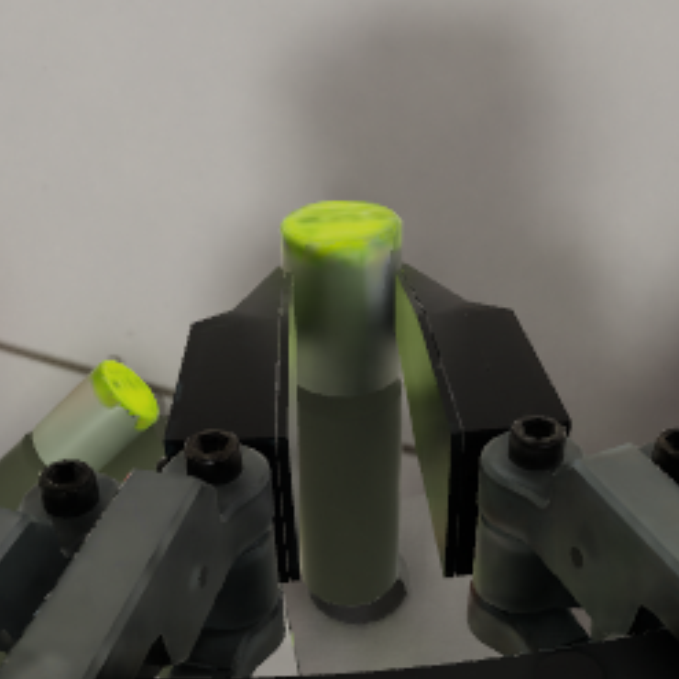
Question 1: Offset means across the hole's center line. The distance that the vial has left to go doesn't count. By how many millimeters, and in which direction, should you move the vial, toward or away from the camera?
1.3 mm away from the camera

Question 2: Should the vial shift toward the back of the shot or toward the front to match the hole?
Toward the back

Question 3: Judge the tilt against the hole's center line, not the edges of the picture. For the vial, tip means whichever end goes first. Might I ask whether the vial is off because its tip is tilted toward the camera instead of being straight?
Yes

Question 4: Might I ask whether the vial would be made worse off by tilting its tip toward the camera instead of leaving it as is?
Yes

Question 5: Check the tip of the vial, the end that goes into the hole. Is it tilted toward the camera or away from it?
Toward the camera

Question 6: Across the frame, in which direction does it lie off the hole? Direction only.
left
